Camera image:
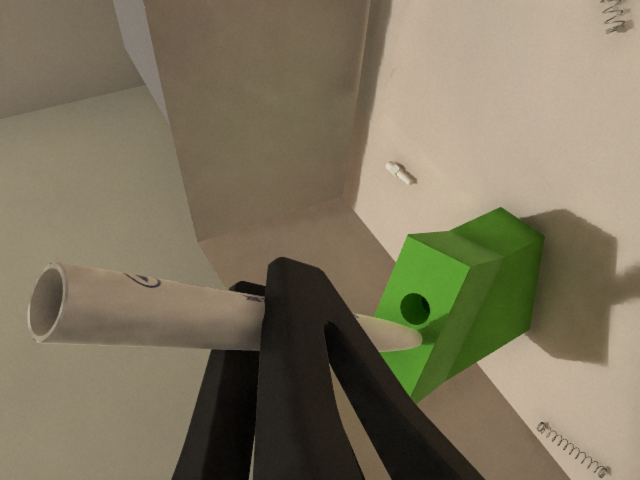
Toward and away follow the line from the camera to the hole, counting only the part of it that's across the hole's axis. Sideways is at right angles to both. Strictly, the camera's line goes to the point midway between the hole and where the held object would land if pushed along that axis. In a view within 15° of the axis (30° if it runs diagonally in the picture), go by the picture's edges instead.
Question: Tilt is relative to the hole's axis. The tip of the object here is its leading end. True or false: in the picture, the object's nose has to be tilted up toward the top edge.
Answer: True
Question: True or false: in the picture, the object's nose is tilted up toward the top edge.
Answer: False
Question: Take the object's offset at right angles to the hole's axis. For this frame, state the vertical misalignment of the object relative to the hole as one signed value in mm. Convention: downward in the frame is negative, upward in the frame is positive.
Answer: -8.1 mm
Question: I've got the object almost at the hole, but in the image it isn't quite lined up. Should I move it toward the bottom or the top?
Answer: top
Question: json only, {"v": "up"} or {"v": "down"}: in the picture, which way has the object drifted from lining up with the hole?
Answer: {"v": "down"}
